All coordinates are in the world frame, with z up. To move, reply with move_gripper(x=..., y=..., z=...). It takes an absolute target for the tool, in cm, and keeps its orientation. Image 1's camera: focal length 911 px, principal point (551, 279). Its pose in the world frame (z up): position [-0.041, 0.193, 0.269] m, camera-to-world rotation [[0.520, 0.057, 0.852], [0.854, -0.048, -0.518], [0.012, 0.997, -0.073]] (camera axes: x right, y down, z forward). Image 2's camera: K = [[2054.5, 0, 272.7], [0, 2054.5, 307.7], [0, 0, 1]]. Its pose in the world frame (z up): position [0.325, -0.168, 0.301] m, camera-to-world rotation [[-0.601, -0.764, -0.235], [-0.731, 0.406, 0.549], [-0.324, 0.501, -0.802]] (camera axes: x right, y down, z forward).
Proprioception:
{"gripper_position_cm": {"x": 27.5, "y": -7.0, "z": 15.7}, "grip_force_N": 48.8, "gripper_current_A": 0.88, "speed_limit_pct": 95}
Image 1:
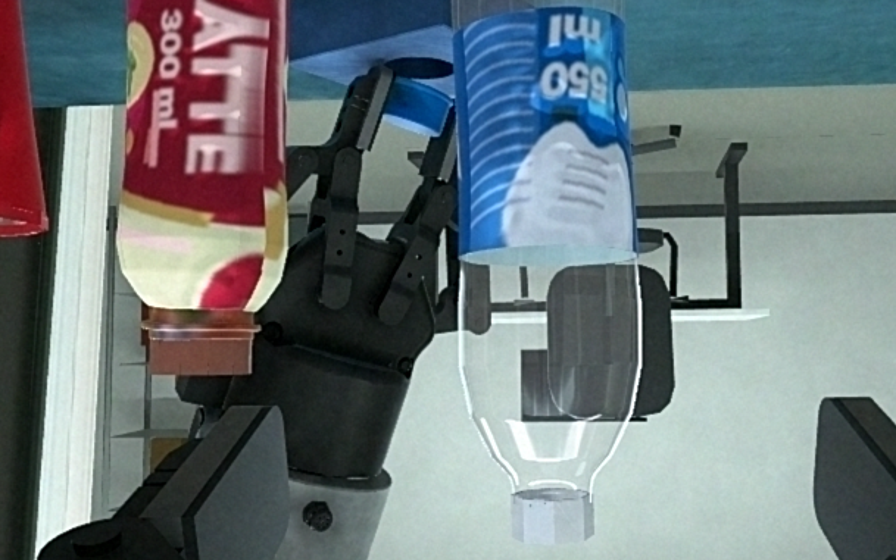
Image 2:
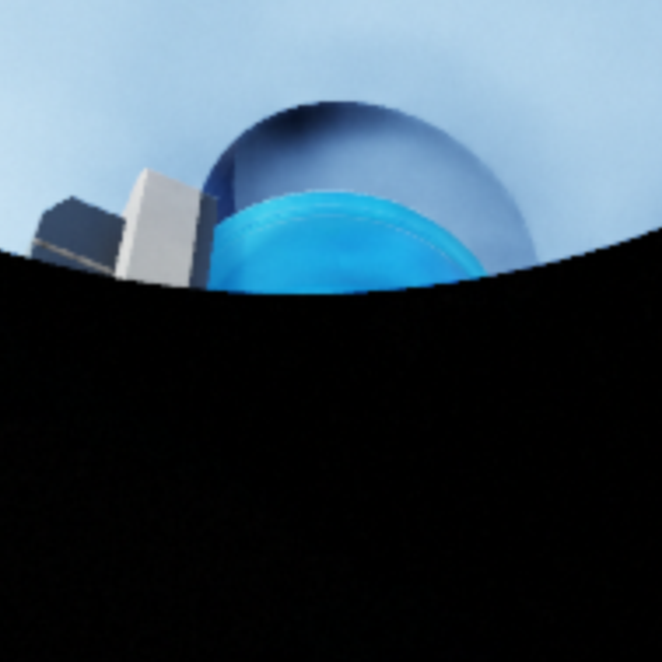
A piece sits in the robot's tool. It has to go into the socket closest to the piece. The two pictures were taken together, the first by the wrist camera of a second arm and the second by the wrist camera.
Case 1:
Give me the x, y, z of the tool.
{"x": 27.5, "y": -7.0, "z": 15.7}
